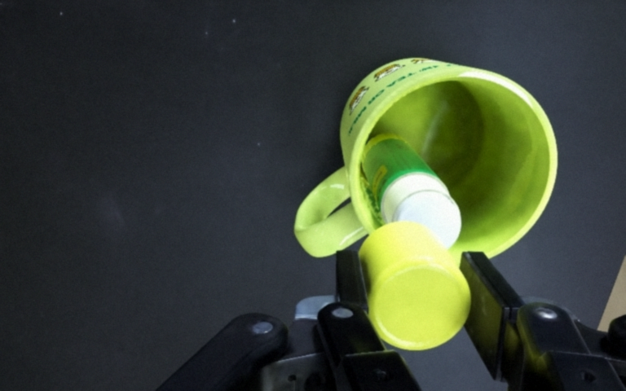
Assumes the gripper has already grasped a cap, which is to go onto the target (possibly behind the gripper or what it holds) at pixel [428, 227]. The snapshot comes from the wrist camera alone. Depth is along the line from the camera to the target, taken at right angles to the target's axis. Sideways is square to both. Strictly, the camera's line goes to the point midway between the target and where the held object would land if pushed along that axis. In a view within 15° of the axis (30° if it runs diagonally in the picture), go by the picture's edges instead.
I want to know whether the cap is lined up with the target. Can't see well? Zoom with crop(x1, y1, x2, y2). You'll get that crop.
crop(250, 130, 510, 390)
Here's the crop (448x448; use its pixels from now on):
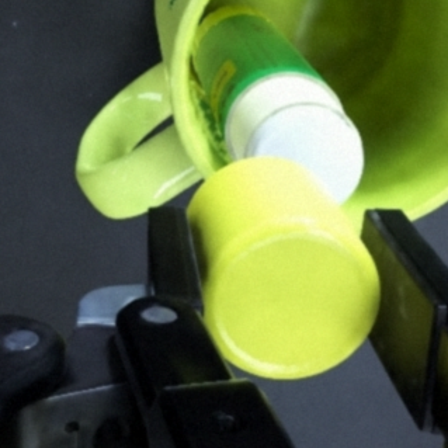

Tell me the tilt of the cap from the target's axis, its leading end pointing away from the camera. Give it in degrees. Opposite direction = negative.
1

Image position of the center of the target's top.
[307, 167]

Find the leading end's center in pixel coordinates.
[260, 229]

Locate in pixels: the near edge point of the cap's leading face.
[228, 164]

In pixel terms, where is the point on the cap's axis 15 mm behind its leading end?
[275, 264]

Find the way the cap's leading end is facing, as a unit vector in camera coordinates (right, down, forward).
[-0.01, -0.29, 0.96]

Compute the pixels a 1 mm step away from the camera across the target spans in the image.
4.2

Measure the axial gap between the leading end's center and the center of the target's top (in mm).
22.8

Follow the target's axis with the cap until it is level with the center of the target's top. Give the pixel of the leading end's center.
[243, 184]
